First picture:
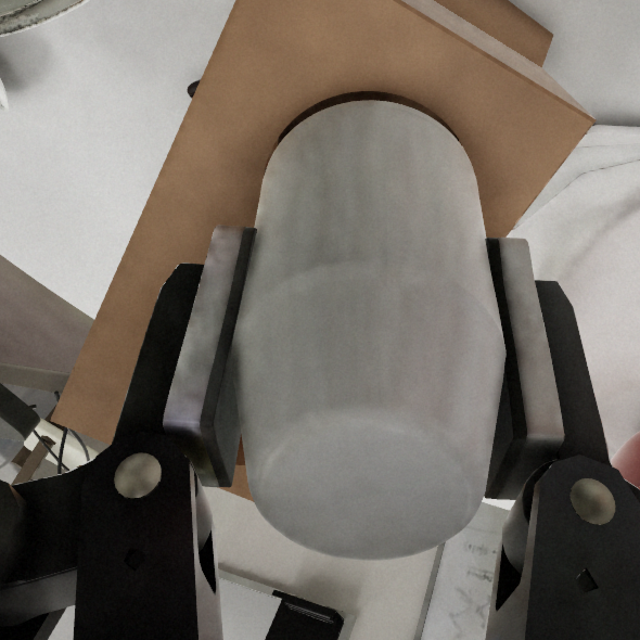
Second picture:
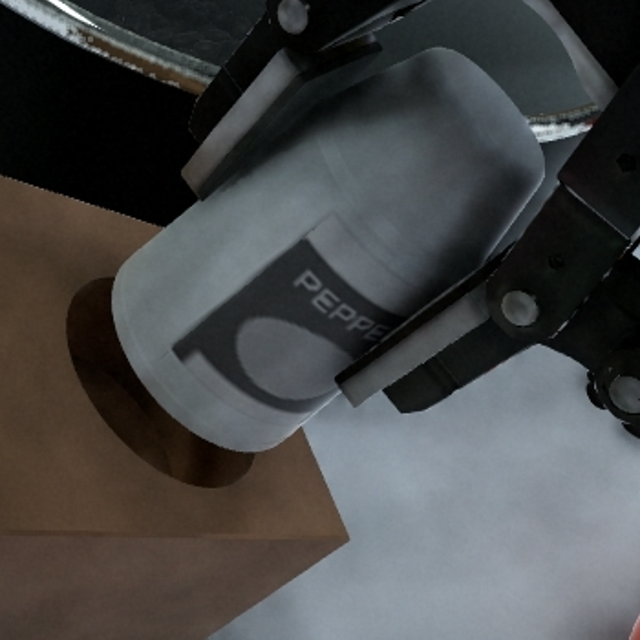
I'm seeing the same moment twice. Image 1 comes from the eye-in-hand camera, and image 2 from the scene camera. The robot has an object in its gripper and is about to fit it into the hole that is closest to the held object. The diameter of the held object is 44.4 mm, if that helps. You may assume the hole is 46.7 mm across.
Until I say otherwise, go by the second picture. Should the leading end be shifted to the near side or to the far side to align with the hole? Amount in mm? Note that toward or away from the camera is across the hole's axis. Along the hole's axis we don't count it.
Near side, 3 mm
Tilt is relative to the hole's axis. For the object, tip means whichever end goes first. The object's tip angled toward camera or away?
away
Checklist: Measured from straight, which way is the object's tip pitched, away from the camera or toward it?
The tip is pitched 5° away from the camera.
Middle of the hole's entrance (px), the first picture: [367, 195]
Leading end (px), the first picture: [369, 202]
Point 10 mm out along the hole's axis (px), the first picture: [367, 214]
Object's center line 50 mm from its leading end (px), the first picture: [367, 373]
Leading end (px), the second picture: [208, 347]
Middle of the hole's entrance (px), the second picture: [167, 377]
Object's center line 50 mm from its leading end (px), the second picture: [399, 187]
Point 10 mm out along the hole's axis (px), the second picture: [202, 348]
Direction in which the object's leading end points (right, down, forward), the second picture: [-0.68, 0.57, 0.46]
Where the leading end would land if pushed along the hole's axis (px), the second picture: [174, 375]
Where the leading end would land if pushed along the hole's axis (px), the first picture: [369, 184]
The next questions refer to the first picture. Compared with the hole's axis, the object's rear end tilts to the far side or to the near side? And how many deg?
Far side, 5 deg
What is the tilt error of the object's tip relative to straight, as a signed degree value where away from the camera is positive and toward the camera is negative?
-5°
